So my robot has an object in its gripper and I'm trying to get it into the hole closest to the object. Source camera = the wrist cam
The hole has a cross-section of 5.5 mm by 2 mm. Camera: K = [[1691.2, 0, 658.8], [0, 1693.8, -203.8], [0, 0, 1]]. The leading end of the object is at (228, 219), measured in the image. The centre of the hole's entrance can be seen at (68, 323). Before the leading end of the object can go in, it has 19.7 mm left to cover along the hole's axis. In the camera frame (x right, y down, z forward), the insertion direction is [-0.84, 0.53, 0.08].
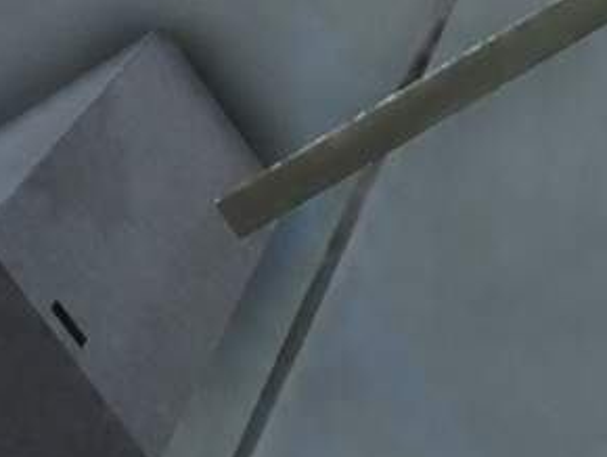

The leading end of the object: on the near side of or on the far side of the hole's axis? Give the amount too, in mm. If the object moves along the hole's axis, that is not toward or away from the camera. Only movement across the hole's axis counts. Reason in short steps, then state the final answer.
Leading end at (228, 219), hole at (68, 323)
Gap along the axis ≈ 19.7 mm
Pushed straight in, it lands at (74, 314)
Its miss has a component of 9.8 px to the far side
Scale that way ≈ 5.08 px/mm
Offset = 9.8 / 5.08 = 1.9 mm
Answer: far side, 1.9 mm
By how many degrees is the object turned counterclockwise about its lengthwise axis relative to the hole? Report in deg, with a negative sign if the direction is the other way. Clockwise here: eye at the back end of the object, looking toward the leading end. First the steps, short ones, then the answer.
Across its leading end, its midline runs from (215, 201) to (241, 238)
Matched to the hole, that would run from (215, 200) to (241, 238)
So it's rolled about 1° counterclockwise
Answer: 1
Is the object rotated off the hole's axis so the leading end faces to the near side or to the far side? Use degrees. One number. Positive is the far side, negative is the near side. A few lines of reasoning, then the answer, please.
Leading end at (228, 219)
30 mm back along its center line: (471, 75)
If it were straight, that would be at (467, 72)
The difference has a component of 2.0 px to the far side
At about 2.51 px/mm, that's 2.0 / 2.51 = 0.8 mm
Its back end leans asin(0.8 / 30) = 2° that way, so its leading end points to the near side
Answer: -2
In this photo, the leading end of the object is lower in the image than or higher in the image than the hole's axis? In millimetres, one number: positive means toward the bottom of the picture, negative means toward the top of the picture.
-0.5
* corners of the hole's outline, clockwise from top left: (56, 298), (87, 339), (81, 349), (50, 307)
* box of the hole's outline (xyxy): [50, 298, 87, 349]
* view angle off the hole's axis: 61°
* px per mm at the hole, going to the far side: 5.1
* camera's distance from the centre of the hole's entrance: 19.6 cm
